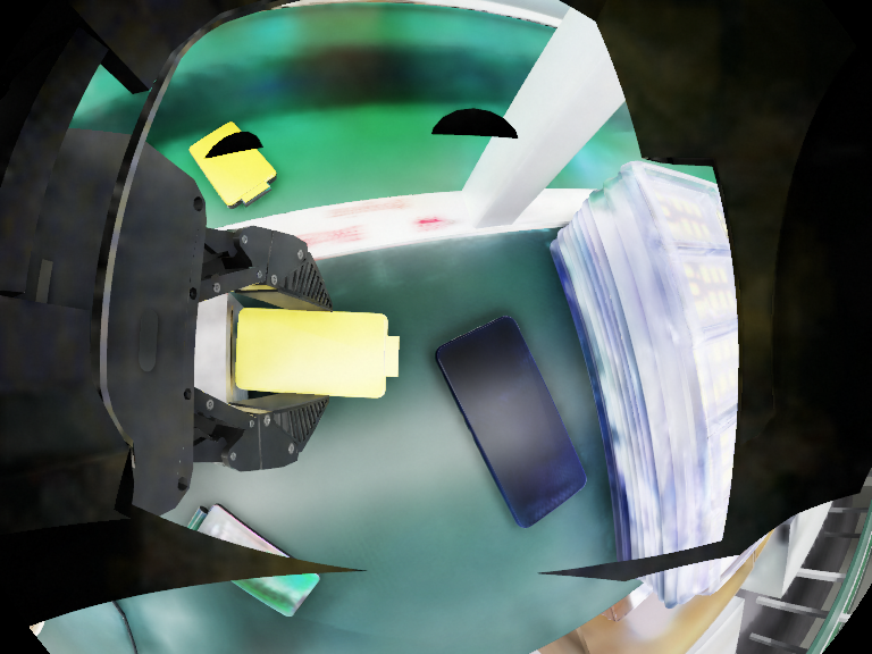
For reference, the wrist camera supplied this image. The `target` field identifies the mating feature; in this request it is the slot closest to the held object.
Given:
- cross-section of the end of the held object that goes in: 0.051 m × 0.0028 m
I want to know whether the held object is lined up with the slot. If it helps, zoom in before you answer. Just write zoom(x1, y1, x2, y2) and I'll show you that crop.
zoom(200, 250, 440, 490)
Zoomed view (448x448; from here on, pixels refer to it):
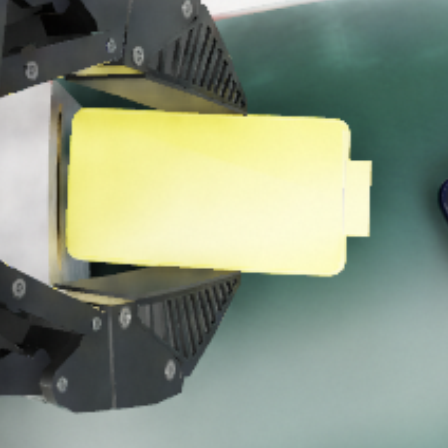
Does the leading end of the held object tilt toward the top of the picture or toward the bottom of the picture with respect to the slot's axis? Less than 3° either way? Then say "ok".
up
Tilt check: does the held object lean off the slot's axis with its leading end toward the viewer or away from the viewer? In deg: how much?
away, 5.8°
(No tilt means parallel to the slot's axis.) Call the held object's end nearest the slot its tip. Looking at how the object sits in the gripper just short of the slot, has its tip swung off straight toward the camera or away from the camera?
Its tip has swung 5.8° away from the camera.
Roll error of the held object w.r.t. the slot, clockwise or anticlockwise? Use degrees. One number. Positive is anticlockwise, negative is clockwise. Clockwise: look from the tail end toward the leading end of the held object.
8.5
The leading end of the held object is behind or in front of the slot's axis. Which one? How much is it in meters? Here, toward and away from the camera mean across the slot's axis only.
Unclear from this view: probably between 0.011 m in front and 0.001 m in front. A closer look or another angle would help.
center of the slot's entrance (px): (58, 184)
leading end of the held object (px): (68, 182)
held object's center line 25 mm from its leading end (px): (135, 187)
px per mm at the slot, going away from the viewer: 0.9
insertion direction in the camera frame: [-0.97, 0.05, -0.25]
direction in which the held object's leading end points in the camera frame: [-0.99, -0.05, -0.15]
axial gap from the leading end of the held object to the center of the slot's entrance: 0.005 m
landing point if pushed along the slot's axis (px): (54, 183)
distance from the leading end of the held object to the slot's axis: 0.004 m
